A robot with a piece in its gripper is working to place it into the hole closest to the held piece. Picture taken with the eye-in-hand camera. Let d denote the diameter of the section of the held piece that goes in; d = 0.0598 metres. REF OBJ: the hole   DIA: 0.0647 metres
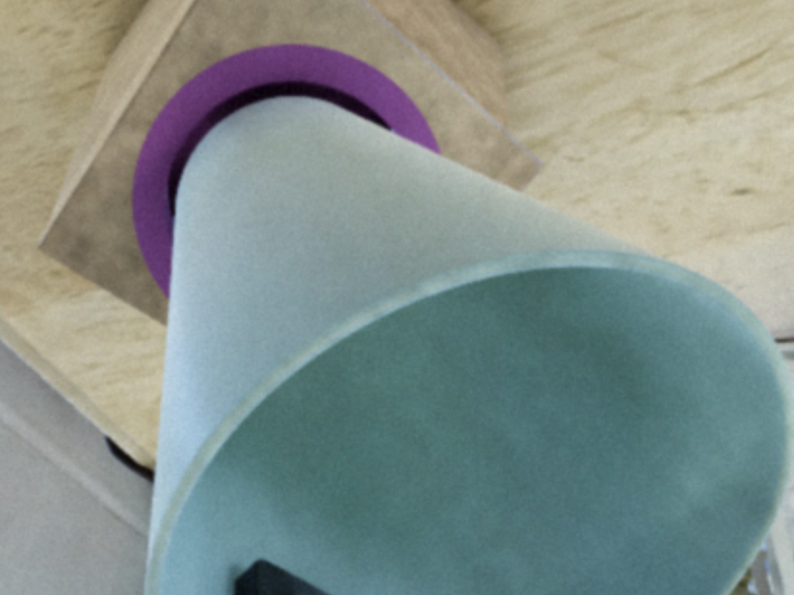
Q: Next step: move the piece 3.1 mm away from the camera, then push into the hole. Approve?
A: Not yet. Swing the piece's rear end 7 deg left and 3 deg towards the camera, pivoting on its leading end. Then make that move, and push it straight in.
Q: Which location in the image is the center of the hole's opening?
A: (293, 215)
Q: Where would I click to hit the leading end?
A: (288, 211)
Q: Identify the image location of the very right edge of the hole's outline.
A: (416, 186)
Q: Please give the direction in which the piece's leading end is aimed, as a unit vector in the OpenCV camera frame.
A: [-0.27, -0.58, 0.77]
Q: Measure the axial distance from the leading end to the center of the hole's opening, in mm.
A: 5.2
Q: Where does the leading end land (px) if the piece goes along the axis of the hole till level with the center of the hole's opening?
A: (286, 204)
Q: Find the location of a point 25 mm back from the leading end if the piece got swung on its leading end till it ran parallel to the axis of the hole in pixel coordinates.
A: (297, 250)
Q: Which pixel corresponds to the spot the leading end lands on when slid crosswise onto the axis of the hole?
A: (295, 222)
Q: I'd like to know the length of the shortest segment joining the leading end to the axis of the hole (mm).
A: 3.3
